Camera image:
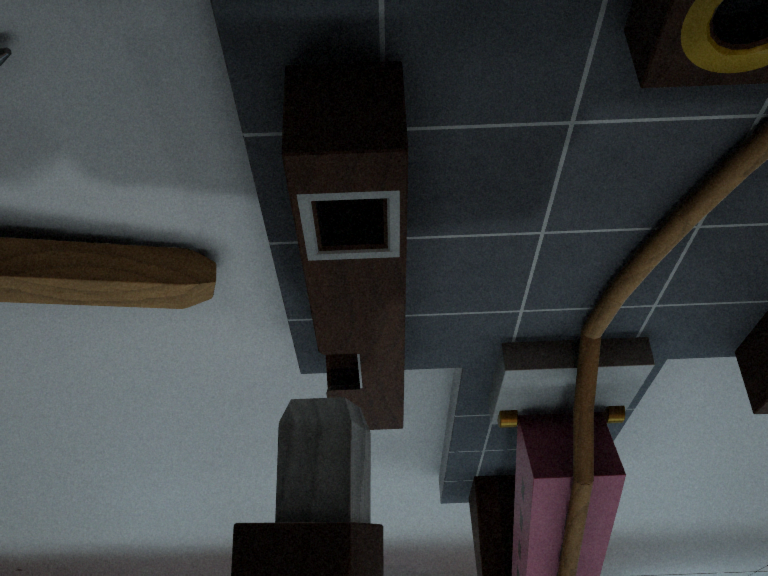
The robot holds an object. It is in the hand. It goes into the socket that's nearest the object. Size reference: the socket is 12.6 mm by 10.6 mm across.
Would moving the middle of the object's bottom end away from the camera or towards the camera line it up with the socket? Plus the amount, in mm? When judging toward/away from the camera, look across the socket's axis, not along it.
away, 0.4 mm
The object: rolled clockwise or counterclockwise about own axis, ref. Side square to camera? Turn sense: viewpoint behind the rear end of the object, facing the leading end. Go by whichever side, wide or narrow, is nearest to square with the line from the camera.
counterclockwise
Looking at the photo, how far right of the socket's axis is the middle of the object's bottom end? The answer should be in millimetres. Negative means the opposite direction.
-3.9
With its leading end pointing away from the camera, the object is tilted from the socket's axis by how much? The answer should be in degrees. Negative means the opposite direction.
-14
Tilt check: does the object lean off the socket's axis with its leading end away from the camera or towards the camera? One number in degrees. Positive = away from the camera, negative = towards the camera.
-14
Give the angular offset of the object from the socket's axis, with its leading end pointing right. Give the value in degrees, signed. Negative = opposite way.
+1
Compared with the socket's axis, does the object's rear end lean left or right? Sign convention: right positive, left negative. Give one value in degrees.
-1
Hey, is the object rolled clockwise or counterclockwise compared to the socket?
counterclockwise
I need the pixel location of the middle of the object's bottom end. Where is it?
(326, 403)
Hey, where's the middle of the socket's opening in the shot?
(351, 227)
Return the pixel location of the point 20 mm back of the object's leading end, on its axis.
(324, 555)
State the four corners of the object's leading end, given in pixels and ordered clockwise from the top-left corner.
(285, 398), (347, 396), (365, 408), (308, 410)
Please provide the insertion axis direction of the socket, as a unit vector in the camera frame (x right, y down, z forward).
[-0.04, -0.85, 0.53]
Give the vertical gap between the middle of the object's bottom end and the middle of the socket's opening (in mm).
30.6 mm
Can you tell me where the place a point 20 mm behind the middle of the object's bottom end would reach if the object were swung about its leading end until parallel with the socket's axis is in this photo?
(326, 550)
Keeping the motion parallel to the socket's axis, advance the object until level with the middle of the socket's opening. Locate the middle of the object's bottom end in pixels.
(327, 226)
